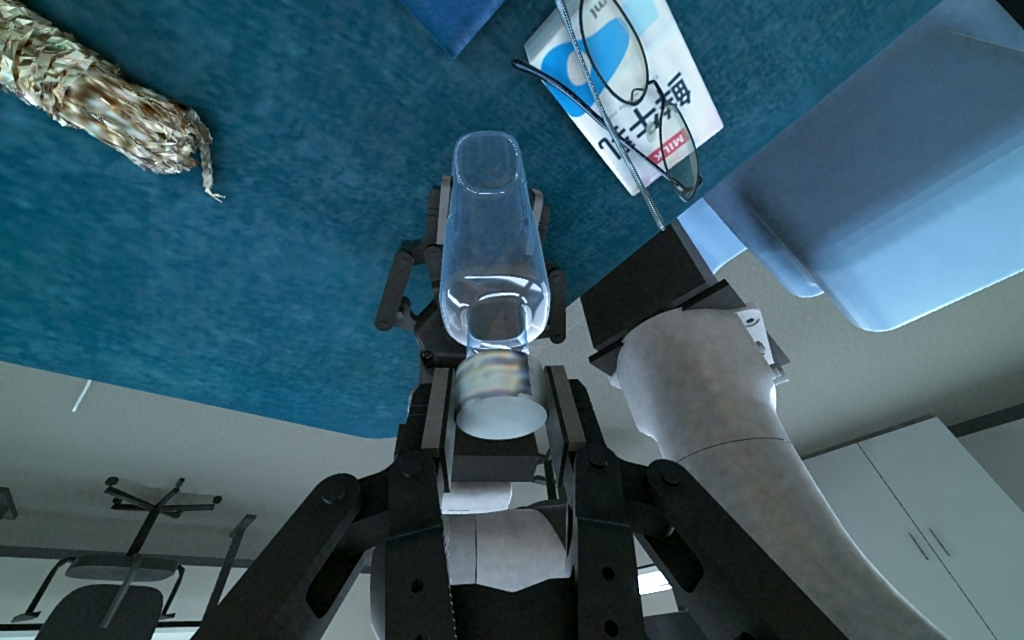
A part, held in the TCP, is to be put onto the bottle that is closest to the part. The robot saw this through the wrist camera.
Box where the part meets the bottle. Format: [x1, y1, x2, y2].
[440, 310, 580, 450]
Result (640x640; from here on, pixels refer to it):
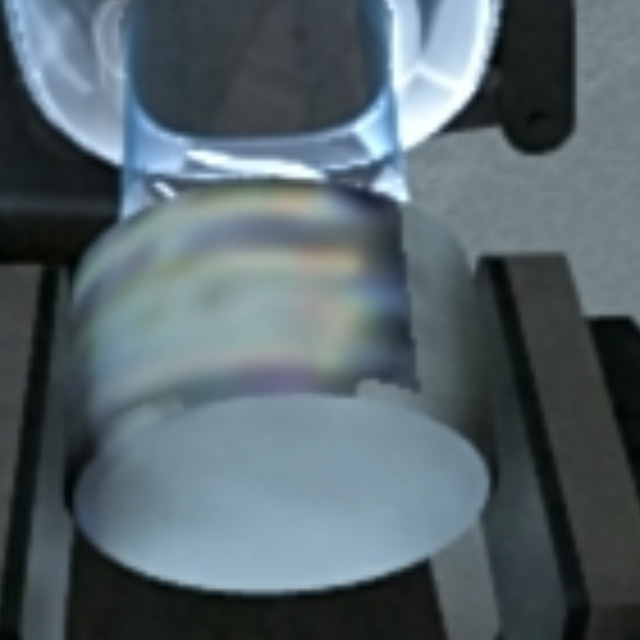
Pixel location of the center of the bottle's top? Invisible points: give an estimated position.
(267, 240)
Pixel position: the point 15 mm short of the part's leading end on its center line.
(282, 465)
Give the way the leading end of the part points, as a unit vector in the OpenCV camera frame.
[-0.07, -0.75, 0.65]
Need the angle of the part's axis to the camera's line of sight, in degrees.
57 deg
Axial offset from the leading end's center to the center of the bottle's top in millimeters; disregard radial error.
8 mm
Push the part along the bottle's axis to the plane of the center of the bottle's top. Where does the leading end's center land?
(269, 220)
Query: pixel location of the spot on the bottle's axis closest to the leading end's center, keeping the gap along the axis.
(271, 320)
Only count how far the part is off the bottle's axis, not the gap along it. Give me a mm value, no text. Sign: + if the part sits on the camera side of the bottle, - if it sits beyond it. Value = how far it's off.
3
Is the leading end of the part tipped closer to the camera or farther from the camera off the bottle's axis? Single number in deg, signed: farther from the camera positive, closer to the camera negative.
-1
